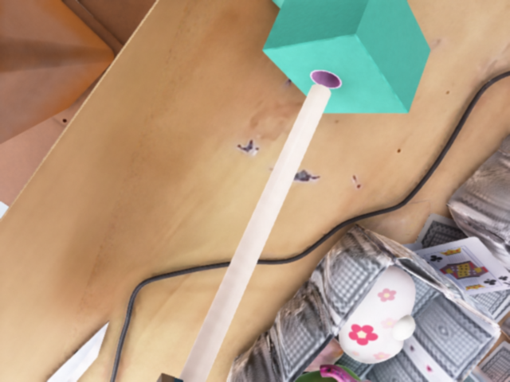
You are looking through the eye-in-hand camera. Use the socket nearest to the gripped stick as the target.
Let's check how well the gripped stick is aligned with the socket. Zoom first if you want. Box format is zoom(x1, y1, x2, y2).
zoom(260, 40, 380, 160)
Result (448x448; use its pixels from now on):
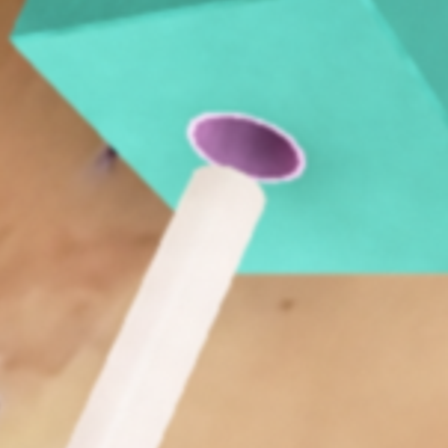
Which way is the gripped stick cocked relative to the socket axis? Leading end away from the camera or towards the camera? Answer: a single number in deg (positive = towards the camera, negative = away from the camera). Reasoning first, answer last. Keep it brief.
Leading end at (228, 189)
30 mm back along its center line: (150, 374)
If it were straight, that would be at (150, 384)
The difference has a component of 7.9 px towards the camera
At about 2.49 px/mm, that's 7.9 / 2.49 = 3.2 mm
Its tail end leans asin(3.2 / 30) = 6° that way, so its leading end points away from the camera
So: -6
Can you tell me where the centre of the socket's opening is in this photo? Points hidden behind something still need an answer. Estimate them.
(245, 148)
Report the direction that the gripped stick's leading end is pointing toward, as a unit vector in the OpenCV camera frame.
[0.39, -0.88, 0.27]
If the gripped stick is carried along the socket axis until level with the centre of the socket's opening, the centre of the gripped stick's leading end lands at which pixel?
(245, 146)
